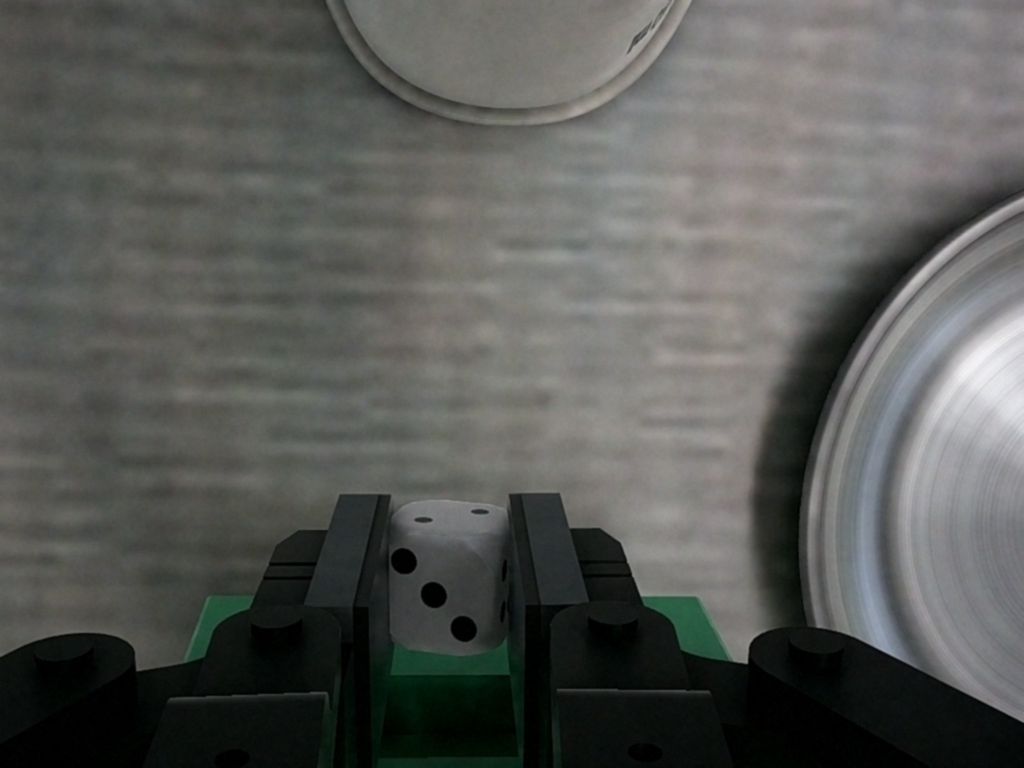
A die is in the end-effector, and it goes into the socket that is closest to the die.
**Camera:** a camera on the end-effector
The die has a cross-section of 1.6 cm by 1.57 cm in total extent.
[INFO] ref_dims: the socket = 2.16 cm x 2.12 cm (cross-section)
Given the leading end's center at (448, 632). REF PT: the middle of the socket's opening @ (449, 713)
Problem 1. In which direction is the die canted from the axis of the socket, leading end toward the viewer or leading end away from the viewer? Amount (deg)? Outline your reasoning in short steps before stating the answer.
If it were straight, the die would be seen about 63° from end-on
It's seen about 68° from end-on
Its back end leans 68 - 63 = 5° away from the viewer, so its leading end points toward the viewer
So: Toward, 5 degrees
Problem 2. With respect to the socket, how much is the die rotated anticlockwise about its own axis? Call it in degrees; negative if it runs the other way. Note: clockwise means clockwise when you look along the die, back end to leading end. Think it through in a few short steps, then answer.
Across its leading end, its midline runs from (391, 625) to (507, 640)
Matched to the socket, that would run from (388, 632) to (509, 632)
So it's rolled about 18° clockwise
So: -18
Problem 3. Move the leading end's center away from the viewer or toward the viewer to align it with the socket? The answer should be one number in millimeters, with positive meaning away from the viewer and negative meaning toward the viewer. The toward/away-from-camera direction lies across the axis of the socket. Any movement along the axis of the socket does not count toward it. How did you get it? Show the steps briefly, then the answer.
Leading end at (448, 632), socket at (449, 713)
Gap along the axis ≈ 12.2 mm
Pushed straight in, it lands at (446, 715)
Its miss has a component of 2.2 px toward the viewer
Scale that way ≈ 3.89 px/mm
Offset = 2.2 / 3.89 = 0.6 mm
So: 0.6
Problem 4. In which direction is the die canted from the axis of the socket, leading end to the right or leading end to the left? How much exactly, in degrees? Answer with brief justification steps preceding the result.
Leading end at (448, 632)
10 mm back along its center line: (450, 560)
If it were straight, that would be at (451, 562)
The difference has a component of 0.2 px to the left
At about 7.71 px/mm, that's 0.2 / 7.71 = 0.0 mm
Its back end leans asin(0.0 / 10) = 0° that way
So: 0 degrees
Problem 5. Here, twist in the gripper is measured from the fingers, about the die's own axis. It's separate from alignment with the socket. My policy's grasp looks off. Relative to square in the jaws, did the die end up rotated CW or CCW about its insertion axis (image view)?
CW
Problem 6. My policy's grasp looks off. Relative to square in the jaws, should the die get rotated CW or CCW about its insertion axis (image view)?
CCW
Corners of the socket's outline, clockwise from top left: (371, 675), (521, 674), (536, 756), (366, 758)
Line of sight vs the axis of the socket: 60 degrees
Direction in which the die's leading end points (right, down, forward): [-0.04, 0.98, 0.18]
